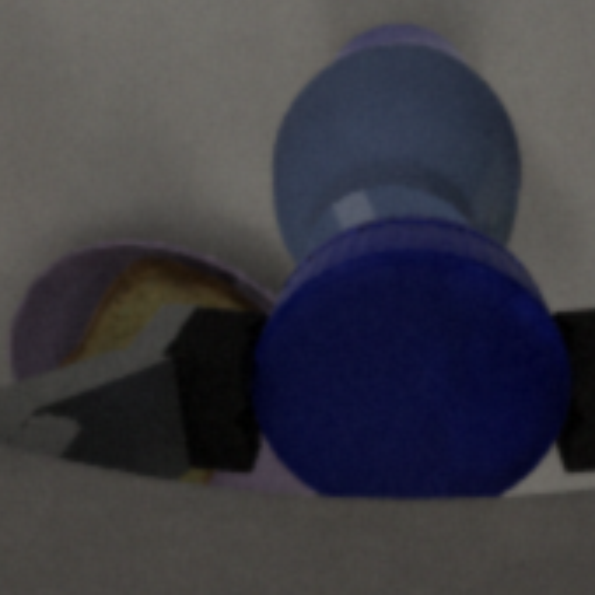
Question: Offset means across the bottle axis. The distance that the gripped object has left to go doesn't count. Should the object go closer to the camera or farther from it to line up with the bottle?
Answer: Farther
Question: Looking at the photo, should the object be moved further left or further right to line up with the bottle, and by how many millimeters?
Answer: Further left, 2 mm
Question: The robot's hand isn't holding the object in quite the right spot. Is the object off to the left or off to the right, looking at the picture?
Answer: It's off to the right.
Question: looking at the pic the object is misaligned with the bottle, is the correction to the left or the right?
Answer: to the left
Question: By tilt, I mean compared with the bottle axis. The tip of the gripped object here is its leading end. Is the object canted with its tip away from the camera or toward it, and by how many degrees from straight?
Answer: Tip away from the camera, 8°
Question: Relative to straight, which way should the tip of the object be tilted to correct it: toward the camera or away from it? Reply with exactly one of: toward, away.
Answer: toward
